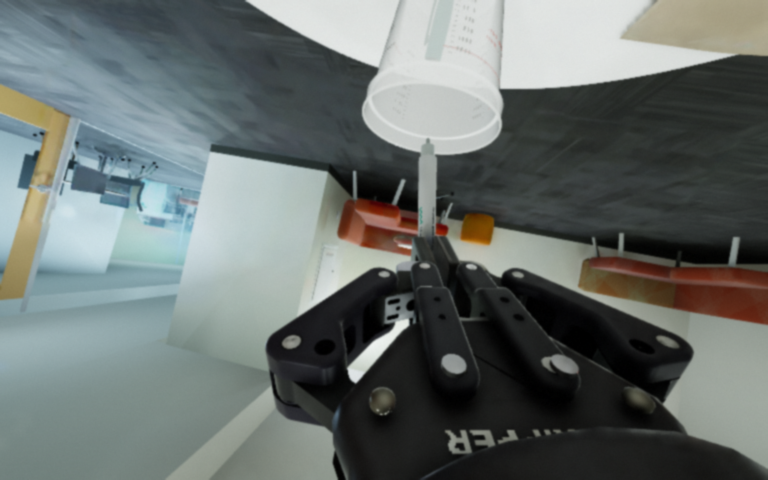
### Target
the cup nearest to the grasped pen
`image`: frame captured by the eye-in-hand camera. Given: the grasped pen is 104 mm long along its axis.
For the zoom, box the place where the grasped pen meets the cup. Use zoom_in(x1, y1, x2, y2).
zoom_in(310, 0, 610, 300)
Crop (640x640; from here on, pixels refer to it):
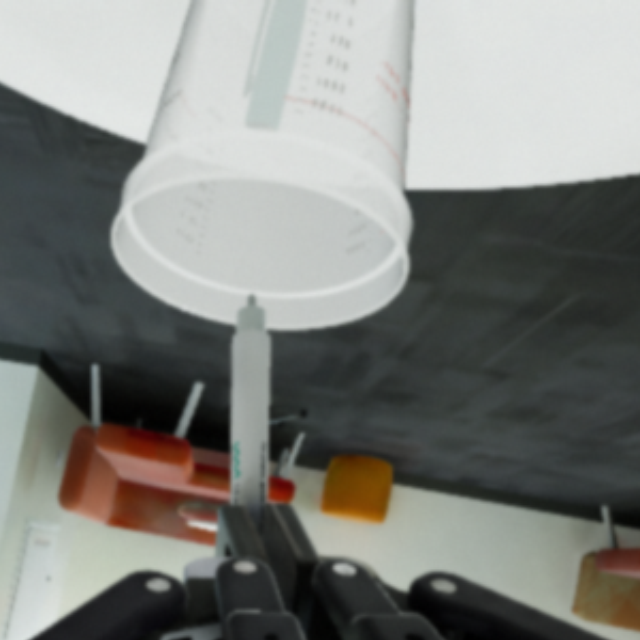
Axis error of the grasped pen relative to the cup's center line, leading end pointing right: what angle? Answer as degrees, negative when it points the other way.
-9
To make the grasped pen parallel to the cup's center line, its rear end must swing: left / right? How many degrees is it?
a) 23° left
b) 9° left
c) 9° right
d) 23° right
b
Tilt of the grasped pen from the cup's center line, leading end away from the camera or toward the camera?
away
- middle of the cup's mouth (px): (253, 270)
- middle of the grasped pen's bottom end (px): (251, 294)
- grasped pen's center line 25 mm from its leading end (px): (250, 367)
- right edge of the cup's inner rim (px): (395, 291)
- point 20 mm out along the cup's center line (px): (242, 329)
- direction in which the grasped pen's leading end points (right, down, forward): [0.04, -0.98, 0.20]
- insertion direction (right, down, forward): [0.19, -0.98, 0.06]
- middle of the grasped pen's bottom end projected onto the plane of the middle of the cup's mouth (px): (256, 267)
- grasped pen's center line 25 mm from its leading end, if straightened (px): (237, 369)
